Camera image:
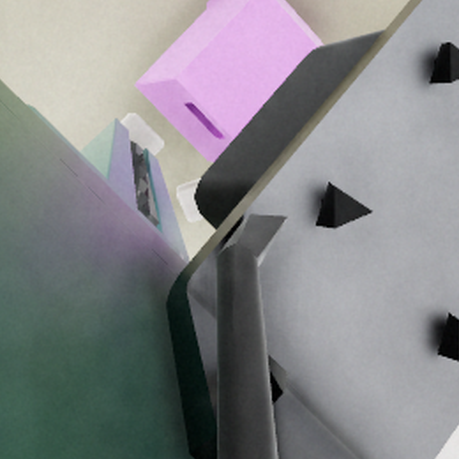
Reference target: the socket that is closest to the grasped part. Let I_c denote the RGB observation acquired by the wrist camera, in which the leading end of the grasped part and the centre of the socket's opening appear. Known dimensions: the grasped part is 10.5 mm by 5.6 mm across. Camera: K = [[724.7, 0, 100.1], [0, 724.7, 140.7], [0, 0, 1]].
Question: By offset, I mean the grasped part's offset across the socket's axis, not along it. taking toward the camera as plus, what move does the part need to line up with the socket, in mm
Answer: +10 mm
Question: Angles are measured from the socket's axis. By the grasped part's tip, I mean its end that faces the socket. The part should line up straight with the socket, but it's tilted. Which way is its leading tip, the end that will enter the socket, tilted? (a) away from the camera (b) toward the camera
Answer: b
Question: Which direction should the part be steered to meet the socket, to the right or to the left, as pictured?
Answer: It should be steered to the right.
